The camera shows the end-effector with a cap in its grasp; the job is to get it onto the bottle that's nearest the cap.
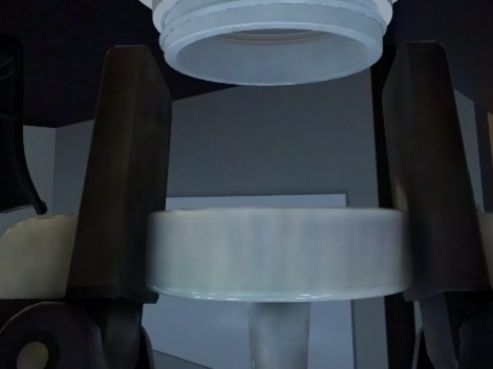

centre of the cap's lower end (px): (277, 213)
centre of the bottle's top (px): (273, 62)
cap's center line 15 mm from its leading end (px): (278, 315)
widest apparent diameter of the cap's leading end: 261 px
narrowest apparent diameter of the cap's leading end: 12 px
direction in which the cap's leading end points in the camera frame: [-0.01, -0.97, 0.24]
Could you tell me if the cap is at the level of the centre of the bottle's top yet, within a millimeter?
no
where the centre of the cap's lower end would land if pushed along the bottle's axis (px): (273, 68)
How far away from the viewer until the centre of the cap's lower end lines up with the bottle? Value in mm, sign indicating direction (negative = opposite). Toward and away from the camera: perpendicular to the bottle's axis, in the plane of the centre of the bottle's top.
-4
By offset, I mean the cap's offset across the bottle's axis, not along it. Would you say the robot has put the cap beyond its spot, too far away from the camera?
Yes
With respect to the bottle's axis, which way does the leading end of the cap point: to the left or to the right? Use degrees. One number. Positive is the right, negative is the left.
1
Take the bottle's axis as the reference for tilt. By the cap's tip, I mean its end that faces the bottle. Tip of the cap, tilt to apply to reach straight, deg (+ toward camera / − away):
5°
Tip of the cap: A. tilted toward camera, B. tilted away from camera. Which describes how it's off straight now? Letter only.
B
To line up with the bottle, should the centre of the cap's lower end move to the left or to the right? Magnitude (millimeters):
0 mm
